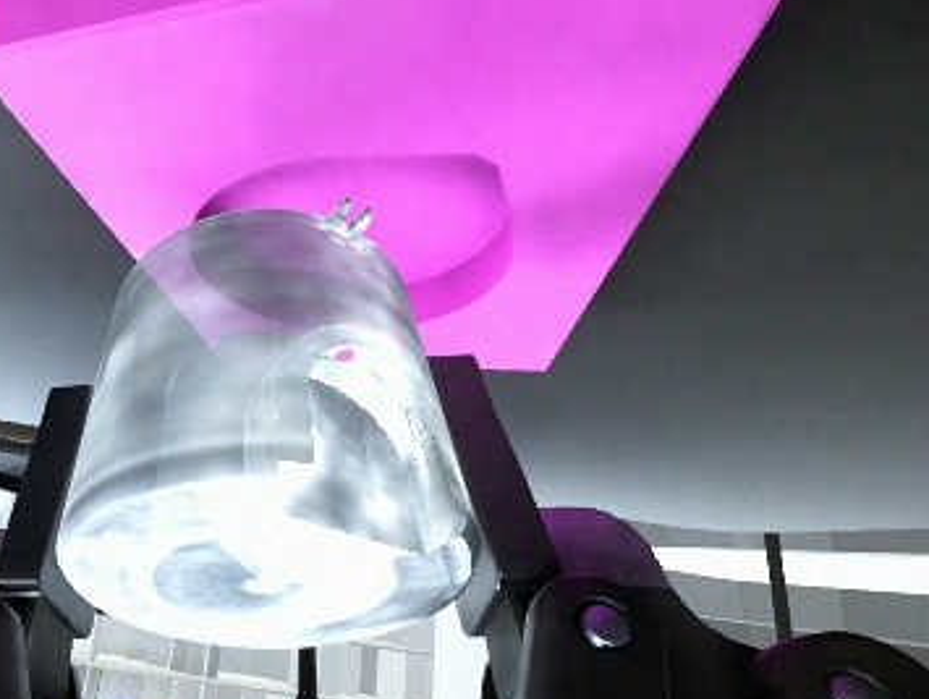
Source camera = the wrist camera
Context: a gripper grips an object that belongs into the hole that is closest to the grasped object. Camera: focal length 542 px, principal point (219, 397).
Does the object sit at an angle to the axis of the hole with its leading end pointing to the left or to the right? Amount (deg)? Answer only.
left, 8.2 deg

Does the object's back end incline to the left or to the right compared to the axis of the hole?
right

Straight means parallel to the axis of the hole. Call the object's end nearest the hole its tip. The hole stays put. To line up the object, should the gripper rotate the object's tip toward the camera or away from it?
Rotate the tip 25.0° toward the camera.

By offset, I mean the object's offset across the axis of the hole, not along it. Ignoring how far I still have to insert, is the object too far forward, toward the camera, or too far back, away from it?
It's too far back.
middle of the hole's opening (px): (347, 261)
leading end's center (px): (264, 335)
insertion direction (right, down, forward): [0.15, -0.95, 0.28]
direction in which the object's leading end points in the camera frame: [0.03, -0.75, 0.66]
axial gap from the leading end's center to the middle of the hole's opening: 15.4 mm
